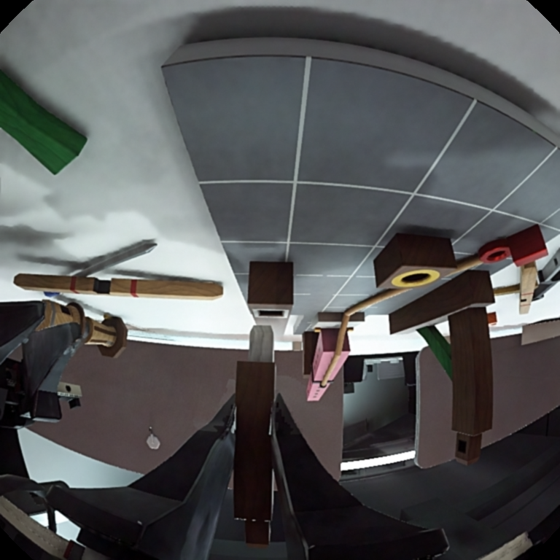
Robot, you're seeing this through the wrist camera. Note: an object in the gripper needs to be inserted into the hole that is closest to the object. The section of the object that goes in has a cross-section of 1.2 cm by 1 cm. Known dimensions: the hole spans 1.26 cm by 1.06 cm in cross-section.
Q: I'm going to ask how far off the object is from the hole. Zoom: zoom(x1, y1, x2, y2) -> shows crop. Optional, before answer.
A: zoom(170, 290, 330, 450)
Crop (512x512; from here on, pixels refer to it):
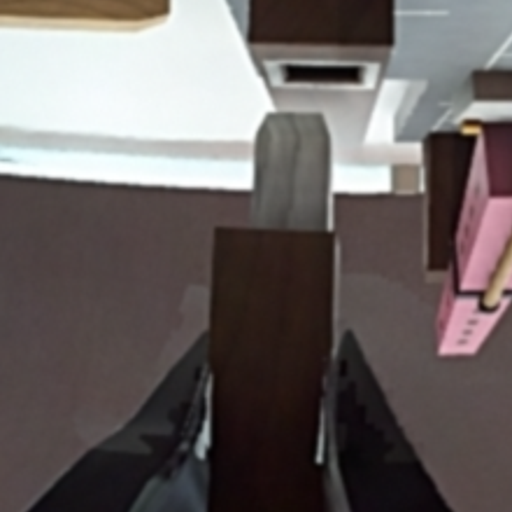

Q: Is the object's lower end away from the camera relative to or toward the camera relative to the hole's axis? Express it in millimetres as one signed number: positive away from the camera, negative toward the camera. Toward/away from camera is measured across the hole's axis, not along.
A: -2.1

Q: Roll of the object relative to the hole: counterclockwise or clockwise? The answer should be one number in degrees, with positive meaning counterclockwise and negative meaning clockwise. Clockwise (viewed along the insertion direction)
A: 2

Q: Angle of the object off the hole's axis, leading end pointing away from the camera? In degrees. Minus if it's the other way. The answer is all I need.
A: 4

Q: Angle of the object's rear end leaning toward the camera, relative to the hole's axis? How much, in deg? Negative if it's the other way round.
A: 4
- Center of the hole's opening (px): (322, 75)
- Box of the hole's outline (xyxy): [279, 64, 364, 85]
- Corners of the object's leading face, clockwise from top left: (261, 110), (326, 112), (329, 129), (270, 128)
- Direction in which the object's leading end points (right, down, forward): [0.02, -0.92, 0.40]
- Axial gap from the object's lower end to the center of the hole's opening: 6.9 mm
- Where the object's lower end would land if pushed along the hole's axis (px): (298, 71)
